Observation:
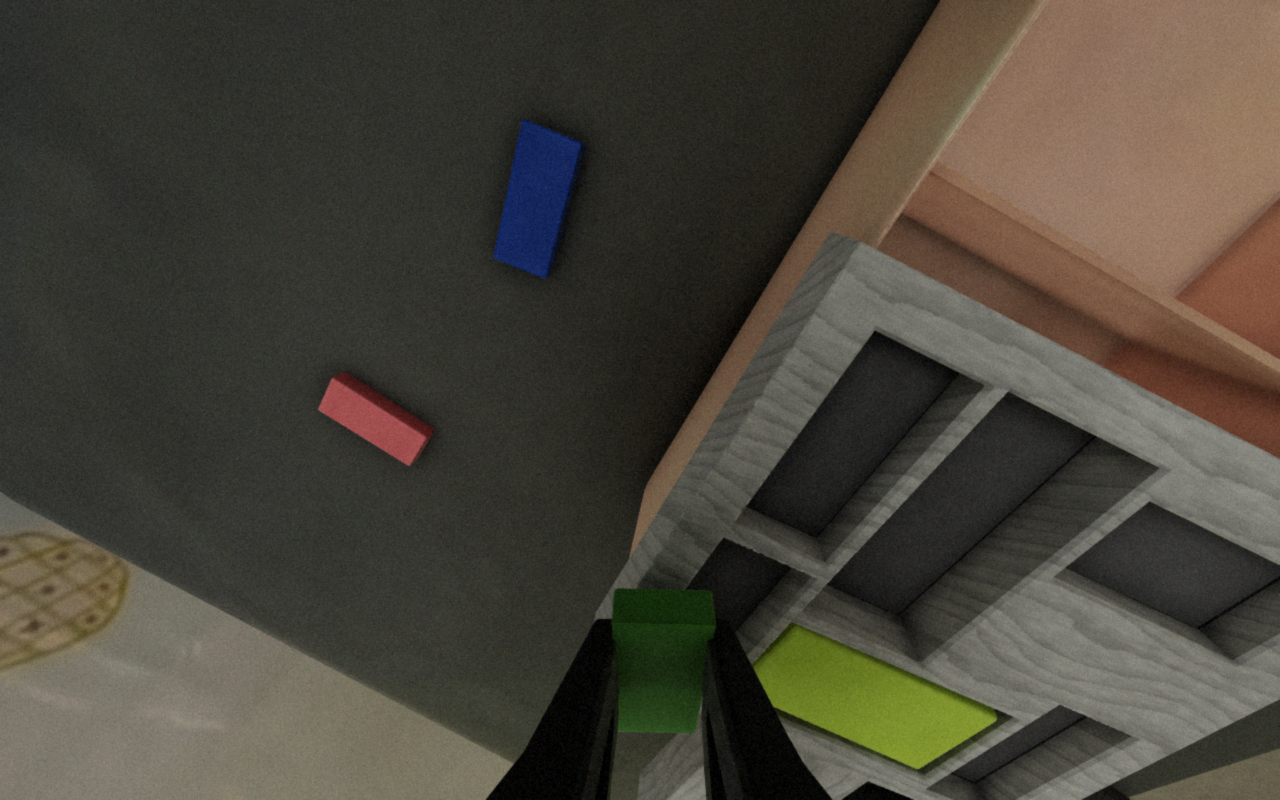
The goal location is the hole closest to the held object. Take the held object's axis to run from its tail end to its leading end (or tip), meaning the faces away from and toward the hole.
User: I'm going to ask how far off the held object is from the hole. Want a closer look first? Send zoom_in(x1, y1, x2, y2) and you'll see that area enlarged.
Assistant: zoom_in(460, 360, 900, 800)
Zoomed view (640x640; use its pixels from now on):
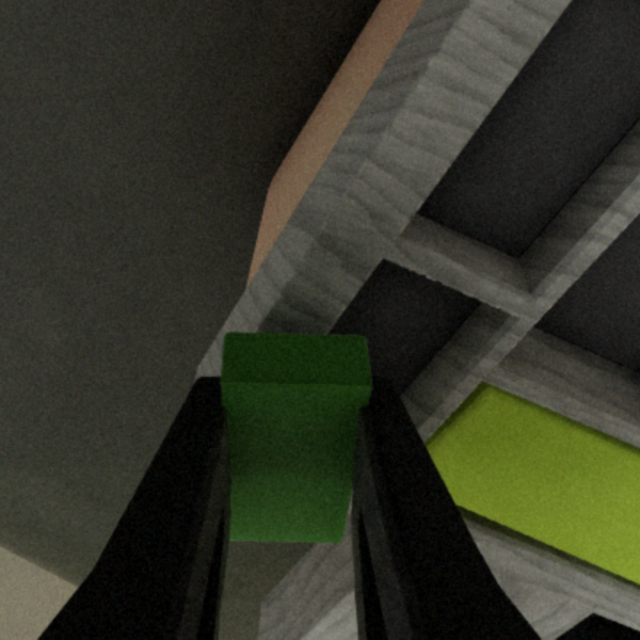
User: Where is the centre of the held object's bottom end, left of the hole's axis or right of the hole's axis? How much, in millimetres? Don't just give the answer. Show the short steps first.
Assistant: Leading end at (288, 420), hole at (372, 383)
Gap along the axis ≈ 7.8 mm
Pushed straight in, it lands at (291, 376)
Its miss has a component of 81.1 px left
Scale that way ≈ 6.28 px/mm
Offset = 81.1 / 6.28 = 12.9 mm
=> 12.9 mm left
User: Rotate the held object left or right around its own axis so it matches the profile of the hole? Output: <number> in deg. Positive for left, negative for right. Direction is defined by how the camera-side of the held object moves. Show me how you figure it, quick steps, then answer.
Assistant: Across its leading end, its midline runs from (225, 419) to (351, 422)
Matched to the hole, that would run from (230, 405) to (344, 435)
So it's rolled about 23° left
=> -23
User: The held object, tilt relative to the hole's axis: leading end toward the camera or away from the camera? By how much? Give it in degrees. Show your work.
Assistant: Leading end at (288, 420)
10 mm back along its center line: (289, 492)
If it were straight, that would be at (282, 487)
The difference has a component of 5.3 px away from the camera
At about 4.54 px/mm, that's 5.3 / 4.54 = 1.2 mm
Its tail end leans asin(1.2 / 10) = 7° that way, so its leading end points toward the camera
=> 7° toward
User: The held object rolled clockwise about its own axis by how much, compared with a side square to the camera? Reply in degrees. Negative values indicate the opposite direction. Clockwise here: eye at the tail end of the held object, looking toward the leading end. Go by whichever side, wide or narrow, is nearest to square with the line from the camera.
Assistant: 3
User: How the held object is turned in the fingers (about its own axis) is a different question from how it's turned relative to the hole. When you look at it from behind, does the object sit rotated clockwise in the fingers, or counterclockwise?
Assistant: clockwise
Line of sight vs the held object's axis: 61°
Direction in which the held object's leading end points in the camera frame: [0.01, -0.53, 0.85]
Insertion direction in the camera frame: [0.11, -0.43, 0.90]
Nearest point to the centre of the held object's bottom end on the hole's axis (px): (374, 428)
